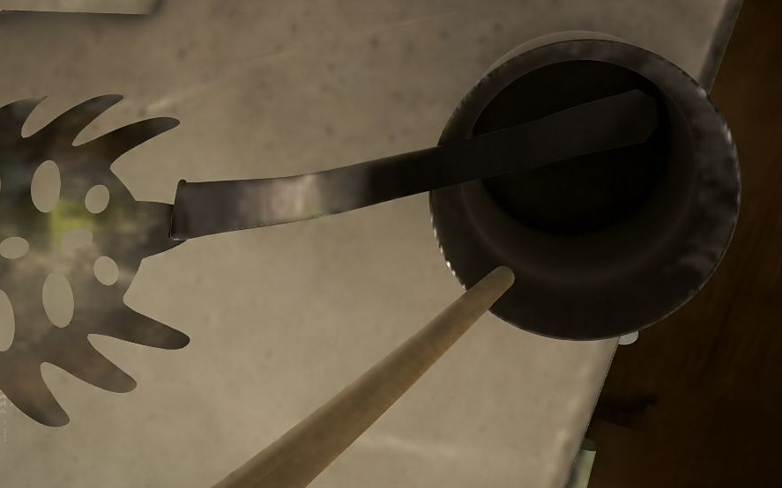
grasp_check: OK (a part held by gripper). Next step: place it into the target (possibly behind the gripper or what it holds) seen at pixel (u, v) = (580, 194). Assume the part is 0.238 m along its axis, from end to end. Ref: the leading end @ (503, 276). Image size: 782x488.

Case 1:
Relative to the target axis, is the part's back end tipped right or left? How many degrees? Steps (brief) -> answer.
Leading end at (503, 276)
50 mm back along its center line: (470, 305)
If it were straight, that would be at (493, 329)
The difference has a component of 24.5 px left
At about 4.89 px/mm, that's 24.5 / 4.89 = 5.0 mm
Its back end leans asin(5.0 / 50) = 6° that way, so its leading end points right
Final answer: 6° left

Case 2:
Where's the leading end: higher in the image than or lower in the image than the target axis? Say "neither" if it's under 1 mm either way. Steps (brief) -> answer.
Leading end at (503, 276), target at (580, 194)
Gap along the axis ≈ 21.8 mm
Pushed straight in, it lands at (507, 259)
Its miss has a component of 66.9 px down in the image
Scale that way ≈ 3.69 px/mm
Offset = 66.9 / 3.69 = 18.1 mm
Final answer: lower

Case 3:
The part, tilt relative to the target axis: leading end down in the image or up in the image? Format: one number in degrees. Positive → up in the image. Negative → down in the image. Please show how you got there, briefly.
Leading end at (503, 276)
50 mm back along its center line: (470, 305)
If it were straight, that would be at (493, 329)
The difference has a component of 22.7 px up in the image
At about 4.68 px/mm, that's 22.7 / 4.68 = 4.9 mm
Its back end leans asin(4.9 / 50) = 6° that way, so its leading end points down in the image
Final answer: -6

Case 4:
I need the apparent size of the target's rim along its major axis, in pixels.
306

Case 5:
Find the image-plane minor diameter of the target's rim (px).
292

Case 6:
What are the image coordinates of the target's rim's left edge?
(431, 190)

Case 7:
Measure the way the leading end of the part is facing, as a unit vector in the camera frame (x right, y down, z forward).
[0.29, -0.12, 0.95]

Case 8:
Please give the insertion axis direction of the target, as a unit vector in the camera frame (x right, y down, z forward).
[0.19, -0.22, 0.96]
